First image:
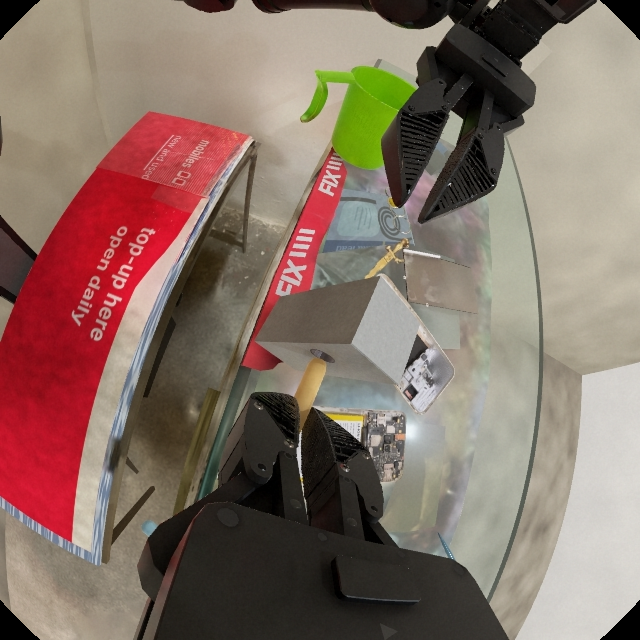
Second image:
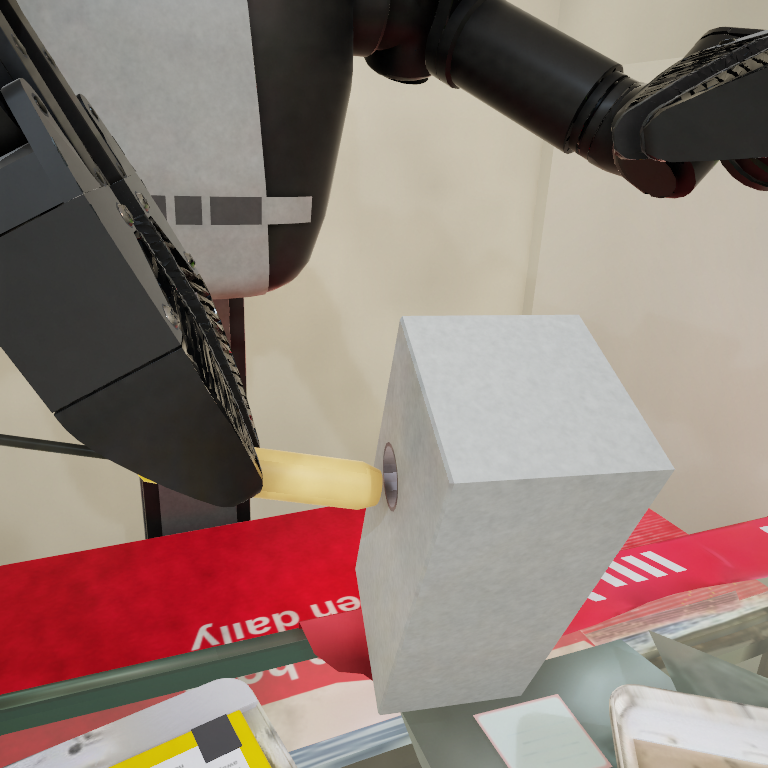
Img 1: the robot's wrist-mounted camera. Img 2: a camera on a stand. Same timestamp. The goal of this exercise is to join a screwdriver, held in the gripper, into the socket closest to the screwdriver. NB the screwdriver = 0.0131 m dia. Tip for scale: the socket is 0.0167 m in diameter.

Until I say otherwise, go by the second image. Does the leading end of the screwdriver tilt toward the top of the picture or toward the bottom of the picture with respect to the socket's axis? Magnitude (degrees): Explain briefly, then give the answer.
Leading end at x=376, y=487
50 mm back along its center line: x=189, y=464
If it were straight, that would be at x=187, y=499
The difference has a component of 35.0 px toward the top of the picture
At about 3.94 px/mm, that's 35.0 / 3.94 = 8.9 mm
Its tail end leans asin(8.9 / 50) = 10° that way, so its leading end points toward the bottom of the picture
Answer: Down, 10 degrees
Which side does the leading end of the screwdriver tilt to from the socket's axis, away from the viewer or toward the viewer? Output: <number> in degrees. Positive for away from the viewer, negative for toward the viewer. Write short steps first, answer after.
If it were straight, the screwdriver would be seen about 79° from end-on
It's seen about 73° from end-on
Its tail end leans 79 - 73 = 6° toward the viewer, so its leading end points away from the viewer
Answer: +6
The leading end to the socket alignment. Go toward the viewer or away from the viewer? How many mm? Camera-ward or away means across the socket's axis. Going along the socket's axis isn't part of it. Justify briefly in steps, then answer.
The second image: leading end at x=376, y=487, socket at x=390, y=476
The first image: leading end at x=319, y=361, socket at x=322, y=356
Let g be the gap along the axis, d the offset away from the second image's camera, and s the offset downward in the second image
s ≈ 2.8 mm
In the second image it looks 3.9 mm out along the axis: 0.98 g + 0.21 d = 3.9
In the first image it looks -0.3 mm across the axis (right is positive): -0.96 d + 0.29 s = -0.3
Solving: g = 3.7 mm, d = 1.2 mm
Answer: Toward, 1.2 mm
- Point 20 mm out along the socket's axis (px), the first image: x=309, y=381
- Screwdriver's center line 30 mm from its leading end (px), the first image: x=303, y=399
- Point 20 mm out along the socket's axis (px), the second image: x=317, y=480
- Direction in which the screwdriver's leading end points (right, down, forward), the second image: [0.94, 0.17, 0.29]
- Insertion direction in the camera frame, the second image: [0.98, -0.03, 0.21]
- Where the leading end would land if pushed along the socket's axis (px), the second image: x=389, y=486
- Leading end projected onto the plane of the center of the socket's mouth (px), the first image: x=321, y=357
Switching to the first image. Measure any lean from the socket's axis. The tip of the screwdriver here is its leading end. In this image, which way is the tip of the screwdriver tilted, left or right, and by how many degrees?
Left, 3 degrees
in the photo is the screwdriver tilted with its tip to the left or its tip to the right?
left
